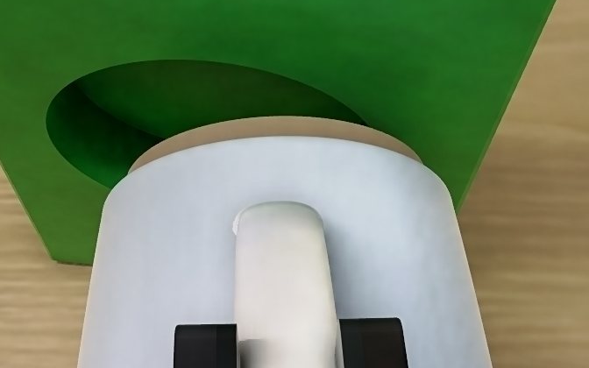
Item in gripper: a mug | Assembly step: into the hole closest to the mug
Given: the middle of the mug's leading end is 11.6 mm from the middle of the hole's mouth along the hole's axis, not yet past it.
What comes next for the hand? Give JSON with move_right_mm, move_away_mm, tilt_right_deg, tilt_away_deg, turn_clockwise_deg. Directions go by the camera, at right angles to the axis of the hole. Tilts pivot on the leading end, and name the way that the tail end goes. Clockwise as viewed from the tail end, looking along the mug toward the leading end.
{"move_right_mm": -16.1, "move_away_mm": 7.9, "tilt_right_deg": -7, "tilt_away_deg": 0, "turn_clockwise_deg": 0}
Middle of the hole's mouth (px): (212, 150)
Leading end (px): (274, 187)
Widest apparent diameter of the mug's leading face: 300 px
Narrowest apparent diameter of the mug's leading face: 128 px
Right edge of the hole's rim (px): (379, 170)
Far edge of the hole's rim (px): (209, 215)
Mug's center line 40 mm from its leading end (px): (281, 358)
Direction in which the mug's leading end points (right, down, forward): [-0.01, -0.86, 0.51]
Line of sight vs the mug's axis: 65.3°
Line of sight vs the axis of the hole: 63.5°
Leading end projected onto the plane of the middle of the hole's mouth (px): (278, 143)
